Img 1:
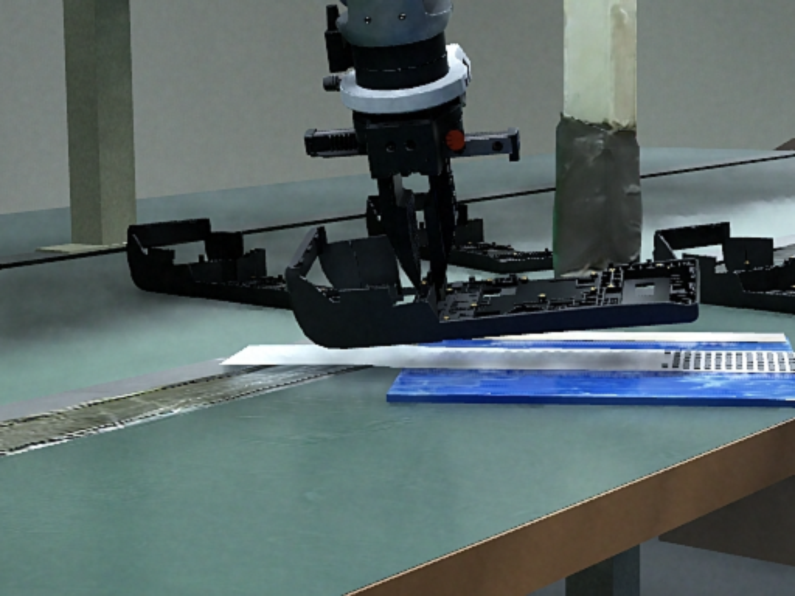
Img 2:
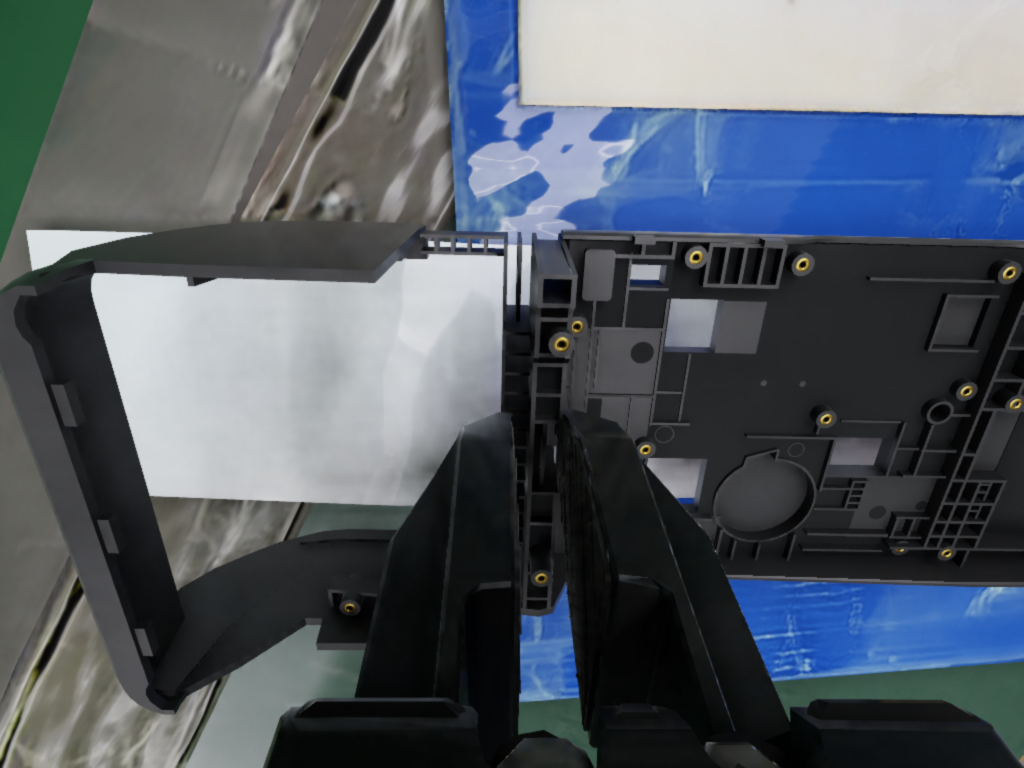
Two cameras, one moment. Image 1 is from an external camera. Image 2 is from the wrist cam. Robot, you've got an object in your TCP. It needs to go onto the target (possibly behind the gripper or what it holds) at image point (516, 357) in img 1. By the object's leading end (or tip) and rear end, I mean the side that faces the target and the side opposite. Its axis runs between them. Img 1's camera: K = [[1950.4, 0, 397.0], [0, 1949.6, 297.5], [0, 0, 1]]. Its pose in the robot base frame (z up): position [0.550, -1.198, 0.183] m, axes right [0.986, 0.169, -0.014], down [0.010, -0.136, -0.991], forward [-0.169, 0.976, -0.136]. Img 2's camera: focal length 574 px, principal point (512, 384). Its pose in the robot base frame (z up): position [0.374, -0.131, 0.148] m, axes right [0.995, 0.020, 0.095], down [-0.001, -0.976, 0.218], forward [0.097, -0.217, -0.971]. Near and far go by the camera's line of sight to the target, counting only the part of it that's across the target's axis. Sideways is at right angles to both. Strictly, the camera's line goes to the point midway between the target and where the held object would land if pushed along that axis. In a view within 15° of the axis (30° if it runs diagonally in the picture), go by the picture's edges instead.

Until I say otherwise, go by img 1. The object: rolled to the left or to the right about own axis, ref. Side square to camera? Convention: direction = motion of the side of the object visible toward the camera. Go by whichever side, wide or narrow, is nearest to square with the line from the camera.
Left
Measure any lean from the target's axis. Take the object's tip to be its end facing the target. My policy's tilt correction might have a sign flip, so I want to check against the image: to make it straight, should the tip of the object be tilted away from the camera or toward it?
The tip should be tilted toward the camera.
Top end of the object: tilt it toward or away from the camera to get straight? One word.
away
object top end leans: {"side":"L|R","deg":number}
{"side":"L","deg":6}
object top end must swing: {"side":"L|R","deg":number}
{"side":"R","deg":6}
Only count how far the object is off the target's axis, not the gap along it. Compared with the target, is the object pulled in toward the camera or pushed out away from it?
Pulled in
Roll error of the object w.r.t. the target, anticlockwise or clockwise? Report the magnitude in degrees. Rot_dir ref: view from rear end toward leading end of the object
0°
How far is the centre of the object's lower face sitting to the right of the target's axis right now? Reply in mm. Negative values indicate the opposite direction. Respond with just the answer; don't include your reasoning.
-0.2
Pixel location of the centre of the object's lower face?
(515, 312)
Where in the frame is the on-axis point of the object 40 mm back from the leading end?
(507, 242)
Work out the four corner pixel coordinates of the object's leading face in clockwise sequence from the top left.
(350, 301), (699, 275), (698, 323), (326, 350)
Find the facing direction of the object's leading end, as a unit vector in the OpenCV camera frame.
[0.13, 0.94, 0.32]
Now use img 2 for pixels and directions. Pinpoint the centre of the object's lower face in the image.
(738, 407)
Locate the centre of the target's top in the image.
(693, 379)
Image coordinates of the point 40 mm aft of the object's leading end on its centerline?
(832, 524)
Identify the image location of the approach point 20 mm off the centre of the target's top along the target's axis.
(728, 397)
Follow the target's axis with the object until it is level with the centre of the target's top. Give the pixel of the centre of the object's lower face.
(692, 382)
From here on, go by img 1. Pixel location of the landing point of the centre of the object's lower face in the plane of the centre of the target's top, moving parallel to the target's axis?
(516, 358)
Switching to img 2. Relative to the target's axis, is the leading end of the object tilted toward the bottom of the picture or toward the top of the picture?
Up
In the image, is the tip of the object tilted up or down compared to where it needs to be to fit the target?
up
